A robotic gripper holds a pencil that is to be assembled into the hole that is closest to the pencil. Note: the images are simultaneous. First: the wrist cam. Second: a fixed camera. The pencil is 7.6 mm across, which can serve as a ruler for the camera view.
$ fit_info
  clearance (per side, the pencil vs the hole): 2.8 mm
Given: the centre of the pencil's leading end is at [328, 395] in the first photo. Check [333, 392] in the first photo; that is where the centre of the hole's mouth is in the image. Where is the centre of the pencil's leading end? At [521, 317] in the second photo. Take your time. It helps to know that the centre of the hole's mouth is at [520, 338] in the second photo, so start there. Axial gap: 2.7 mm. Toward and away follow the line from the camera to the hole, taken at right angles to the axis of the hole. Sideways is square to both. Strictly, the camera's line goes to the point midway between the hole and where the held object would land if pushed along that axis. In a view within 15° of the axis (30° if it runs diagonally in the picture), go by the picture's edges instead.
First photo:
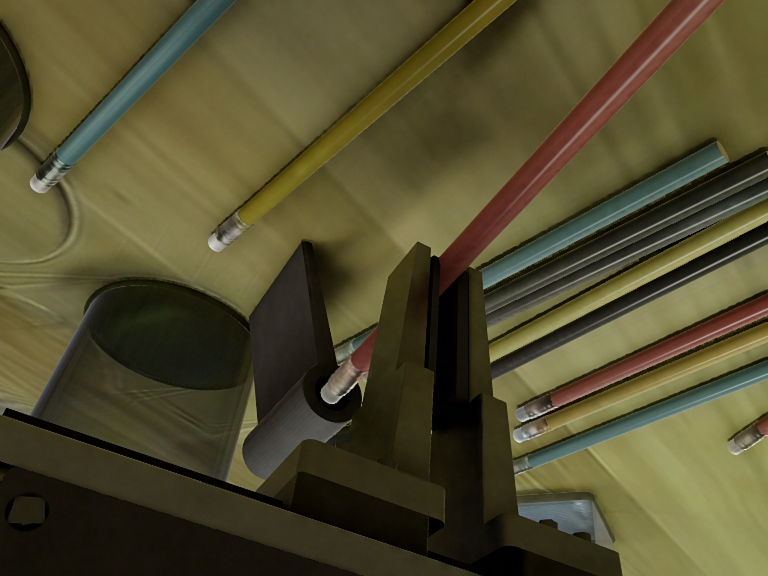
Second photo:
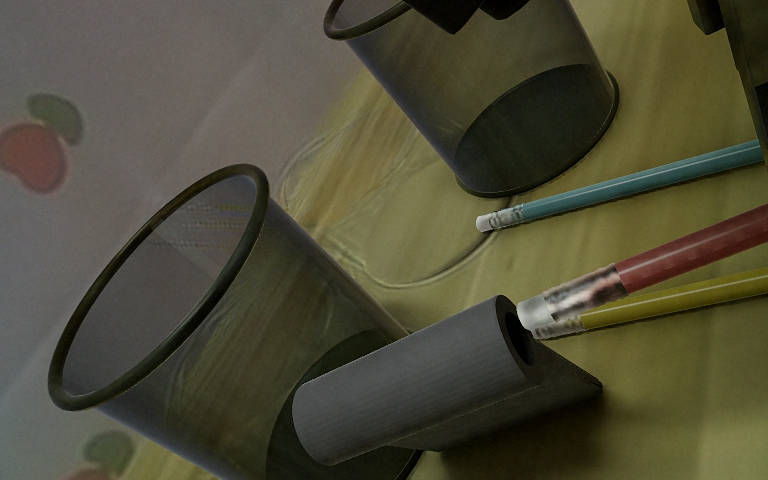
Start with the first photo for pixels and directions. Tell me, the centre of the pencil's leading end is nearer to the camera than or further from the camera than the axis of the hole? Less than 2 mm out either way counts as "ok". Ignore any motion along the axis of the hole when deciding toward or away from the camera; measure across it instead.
Nearer
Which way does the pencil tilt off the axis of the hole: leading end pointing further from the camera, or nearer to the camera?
Nearer
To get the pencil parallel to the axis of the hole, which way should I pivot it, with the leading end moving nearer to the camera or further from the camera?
Further
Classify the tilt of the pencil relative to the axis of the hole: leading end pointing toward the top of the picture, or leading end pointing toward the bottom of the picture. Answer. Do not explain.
Down
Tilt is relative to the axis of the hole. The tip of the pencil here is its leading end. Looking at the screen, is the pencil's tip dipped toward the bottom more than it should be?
Yes
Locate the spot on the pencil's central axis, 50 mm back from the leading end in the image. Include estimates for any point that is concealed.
[406, 312]
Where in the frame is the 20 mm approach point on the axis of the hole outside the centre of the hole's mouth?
[360, 365]
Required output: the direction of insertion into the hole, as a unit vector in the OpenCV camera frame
[-0.48, 0.52, 0.71]
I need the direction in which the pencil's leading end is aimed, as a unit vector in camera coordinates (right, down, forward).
[-0.49, 0.57, 0.66]
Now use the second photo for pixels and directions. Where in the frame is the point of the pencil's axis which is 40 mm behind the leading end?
[705, 247]
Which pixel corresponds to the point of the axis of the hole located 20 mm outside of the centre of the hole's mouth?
[603, 303]
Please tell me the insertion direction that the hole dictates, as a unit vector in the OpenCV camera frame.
[-0.80, 0.44, 0.40]
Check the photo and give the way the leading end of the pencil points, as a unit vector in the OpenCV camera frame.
[-0.84, 0.40, 0.36]
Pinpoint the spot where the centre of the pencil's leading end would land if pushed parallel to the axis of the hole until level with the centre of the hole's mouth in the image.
[510, 322]
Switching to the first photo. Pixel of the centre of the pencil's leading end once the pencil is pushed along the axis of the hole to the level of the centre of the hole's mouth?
[325, 399]
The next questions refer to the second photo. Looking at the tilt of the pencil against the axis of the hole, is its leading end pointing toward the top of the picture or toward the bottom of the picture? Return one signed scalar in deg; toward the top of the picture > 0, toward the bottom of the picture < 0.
2
